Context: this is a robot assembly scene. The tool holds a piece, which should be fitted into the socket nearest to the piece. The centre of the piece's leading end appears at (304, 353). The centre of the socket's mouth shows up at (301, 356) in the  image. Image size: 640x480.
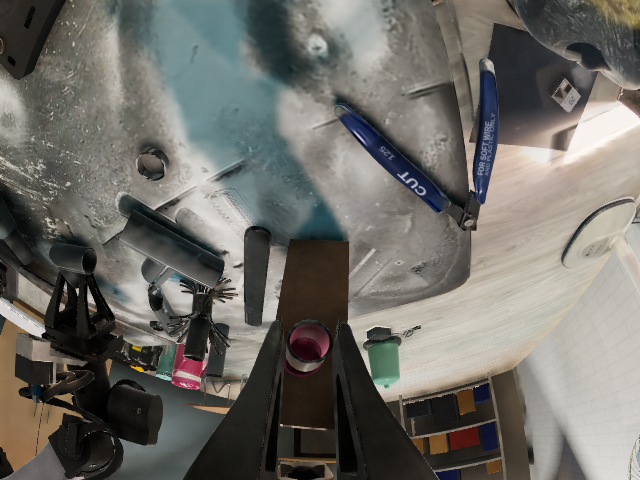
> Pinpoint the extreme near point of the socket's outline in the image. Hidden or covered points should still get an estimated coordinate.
(306, 374)

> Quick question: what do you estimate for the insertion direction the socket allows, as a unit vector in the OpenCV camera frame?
[0.02, 0.65, 0.76]

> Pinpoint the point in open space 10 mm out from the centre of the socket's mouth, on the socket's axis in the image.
(300, 351)

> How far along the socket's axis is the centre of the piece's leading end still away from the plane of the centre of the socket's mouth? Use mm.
25.9 mm

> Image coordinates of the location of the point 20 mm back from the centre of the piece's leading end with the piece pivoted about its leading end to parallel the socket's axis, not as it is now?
(301, 339)

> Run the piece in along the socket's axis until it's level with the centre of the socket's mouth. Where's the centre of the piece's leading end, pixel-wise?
(308, 366)

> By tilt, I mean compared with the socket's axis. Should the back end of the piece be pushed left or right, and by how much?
Left, 7°

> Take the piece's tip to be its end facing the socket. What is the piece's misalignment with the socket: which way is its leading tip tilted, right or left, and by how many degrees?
Left, 7 degrees

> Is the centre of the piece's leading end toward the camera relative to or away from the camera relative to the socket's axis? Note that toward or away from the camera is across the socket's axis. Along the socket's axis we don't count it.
toward

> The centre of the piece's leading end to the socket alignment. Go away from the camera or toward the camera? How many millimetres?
away, 6.7 mm

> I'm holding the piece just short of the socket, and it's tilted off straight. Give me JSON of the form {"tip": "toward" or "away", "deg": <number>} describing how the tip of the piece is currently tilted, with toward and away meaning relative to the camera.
{"tip": "away", "deg": 8}

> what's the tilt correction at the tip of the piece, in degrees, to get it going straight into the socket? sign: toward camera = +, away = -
+8°

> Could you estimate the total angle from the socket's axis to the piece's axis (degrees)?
11°
